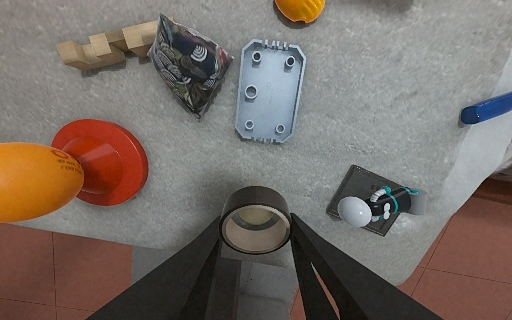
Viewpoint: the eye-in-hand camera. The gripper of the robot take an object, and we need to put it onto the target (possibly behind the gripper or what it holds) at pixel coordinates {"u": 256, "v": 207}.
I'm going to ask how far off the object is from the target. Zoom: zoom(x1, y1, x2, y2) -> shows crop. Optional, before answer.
zoom(230, 170, 330, 270)
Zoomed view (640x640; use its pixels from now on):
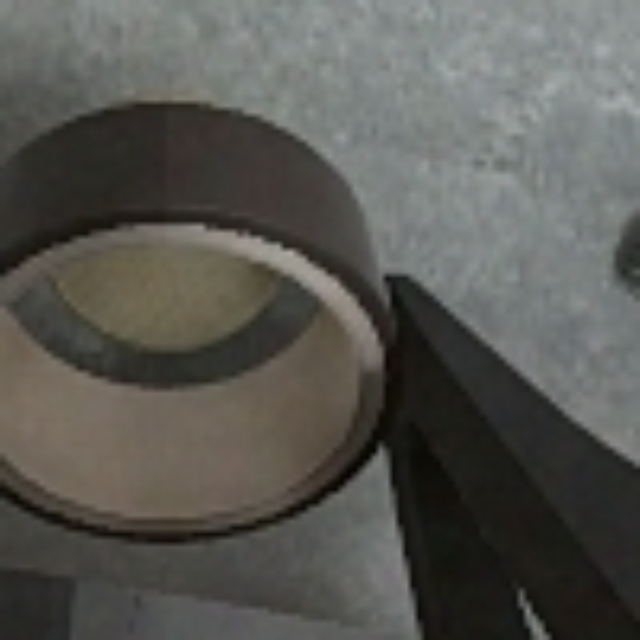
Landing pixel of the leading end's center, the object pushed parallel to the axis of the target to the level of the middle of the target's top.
(164, 238)
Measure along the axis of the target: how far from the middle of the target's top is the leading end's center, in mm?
7.6 mm
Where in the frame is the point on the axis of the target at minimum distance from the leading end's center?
(168, 274)
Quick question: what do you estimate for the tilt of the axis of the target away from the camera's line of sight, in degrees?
29°
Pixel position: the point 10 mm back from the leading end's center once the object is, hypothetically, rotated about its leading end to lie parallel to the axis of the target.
(167, 320)
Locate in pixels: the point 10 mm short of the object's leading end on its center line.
(166, 339)
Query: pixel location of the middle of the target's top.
(166, 241)
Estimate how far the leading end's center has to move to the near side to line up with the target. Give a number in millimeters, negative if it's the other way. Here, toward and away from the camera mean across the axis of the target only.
-0.5
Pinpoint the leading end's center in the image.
(165, 270)
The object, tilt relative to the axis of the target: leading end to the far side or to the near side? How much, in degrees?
near side, 14°
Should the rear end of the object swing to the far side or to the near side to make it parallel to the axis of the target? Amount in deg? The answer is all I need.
near side, 14°
